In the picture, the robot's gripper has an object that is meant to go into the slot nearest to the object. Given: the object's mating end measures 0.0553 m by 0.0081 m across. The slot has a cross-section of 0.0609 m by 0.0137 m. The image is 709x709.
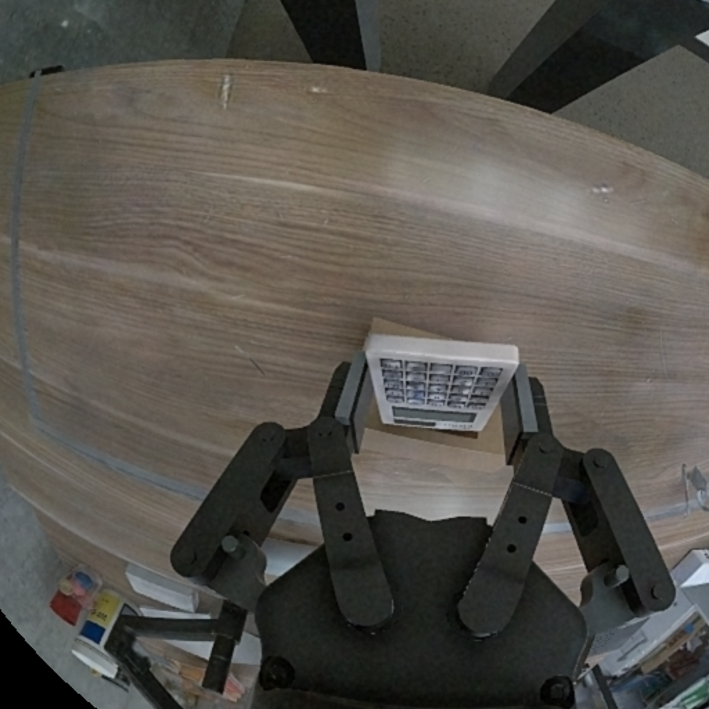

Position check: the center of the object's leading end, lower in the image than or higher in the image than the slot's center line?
Lower
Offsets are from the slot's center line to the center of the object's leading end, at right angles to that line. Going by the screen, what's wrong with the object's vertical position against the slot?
It's low
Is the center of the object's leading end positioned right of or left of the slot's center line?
Left
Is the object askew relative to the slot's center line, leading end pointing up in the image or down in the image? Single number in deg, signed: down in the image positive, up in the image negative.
-7
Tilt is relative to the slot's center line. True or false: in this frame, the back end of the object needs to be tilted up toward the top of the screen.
True
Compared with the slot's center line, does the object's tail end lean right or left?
Left
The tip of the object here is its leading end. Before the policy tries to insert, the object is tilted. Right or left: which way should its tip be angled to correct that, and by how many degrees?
Left, 16 degrees
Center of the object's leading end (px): [432, 421]
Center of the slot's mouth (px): [432, 420]
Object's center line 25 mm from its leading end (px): [434, 407]
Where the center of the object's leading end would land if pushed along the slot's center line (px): [421, 434]
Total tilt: 17 degrees
